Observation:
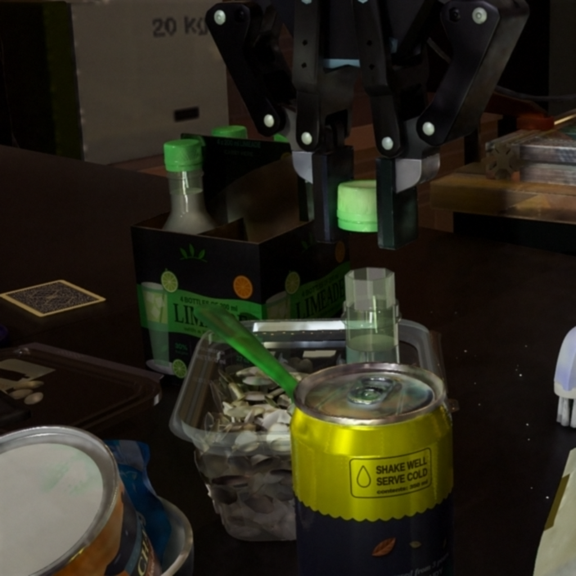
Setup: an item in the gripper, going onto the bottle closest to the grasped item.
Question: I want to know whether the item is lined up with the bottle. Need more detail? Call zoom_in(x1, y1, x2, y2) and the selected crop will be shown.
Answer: zoom_in(290, 160, 430, 300)
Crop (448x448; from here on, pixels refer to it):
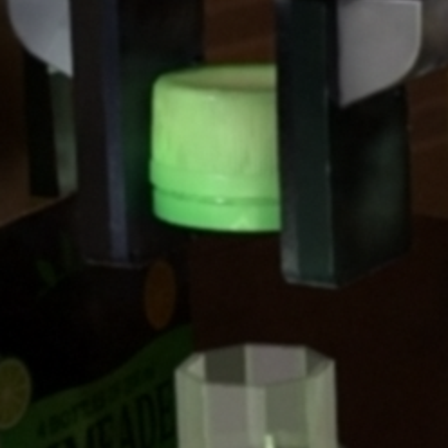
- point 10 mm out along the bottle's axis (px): (251, 292)
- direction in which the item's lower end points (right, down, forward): [0.01, 0.97, 0.25]
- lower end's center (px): (250, 212)
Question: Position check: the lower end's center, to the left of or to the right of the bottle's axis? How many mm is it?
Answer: 0.2 mm right
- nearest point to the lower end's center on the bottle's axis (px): (248, 212)
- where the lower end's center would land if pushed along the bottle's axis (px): (256, 364)
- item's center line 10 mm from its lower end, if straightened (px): (247, 137)
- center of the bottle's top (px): (254, 365)
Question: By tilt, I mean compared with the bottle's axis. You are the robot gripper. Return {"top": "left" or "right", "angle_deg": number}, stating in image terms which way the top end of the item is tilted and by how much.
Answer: {"top": "right", "angle_deg": 3}
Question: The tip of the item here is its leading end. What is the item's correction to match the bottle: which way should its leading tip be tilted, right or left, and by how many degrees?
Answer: Right, 3 degrees
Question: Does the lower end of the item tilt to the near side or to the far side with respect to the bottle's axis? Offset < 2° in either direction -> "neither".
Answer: near side
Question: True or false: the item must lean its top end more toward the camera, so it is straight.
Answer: True
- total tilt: 4°
